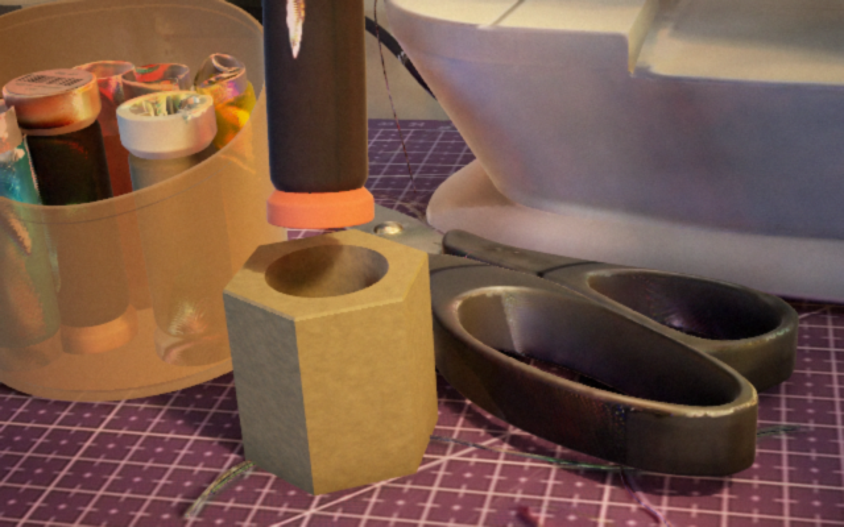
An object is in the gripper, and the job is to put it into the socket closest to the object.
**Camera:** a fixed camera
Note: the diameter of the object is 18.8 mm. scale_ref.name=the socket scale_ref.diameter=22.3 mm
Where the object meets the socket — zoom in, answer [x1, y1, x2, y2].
[20, 0, 510, 490]
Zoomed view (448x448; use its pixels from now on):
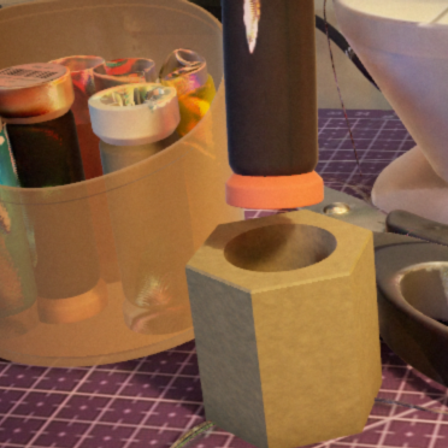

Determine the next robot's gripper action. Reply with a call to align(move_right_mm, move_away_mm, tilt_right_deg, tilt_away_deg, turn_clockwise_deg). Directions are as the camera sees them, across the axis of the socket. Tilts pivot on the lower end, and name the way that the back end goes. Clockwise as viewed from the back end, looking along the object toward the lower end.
align(0.2, -0.4, -4, -13, 0)

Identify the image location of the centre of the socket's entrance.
[280, 246]

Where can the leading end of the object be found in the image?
[274, 201]

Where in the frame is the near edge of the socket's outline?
[282, 271]

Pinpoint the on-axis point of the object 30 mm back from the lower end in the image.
[269, 43]

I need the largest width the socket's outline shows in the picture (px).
114 px

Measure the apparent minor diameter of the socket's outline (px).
48 px

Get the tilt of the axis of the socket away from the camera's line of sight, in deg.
65°

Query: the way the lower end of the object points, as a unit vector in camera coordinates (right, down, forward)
[0.02, 0.98, 0.19]

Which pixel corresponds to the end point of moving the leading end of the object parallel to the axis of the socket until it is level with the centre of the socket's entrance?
[279, 246]
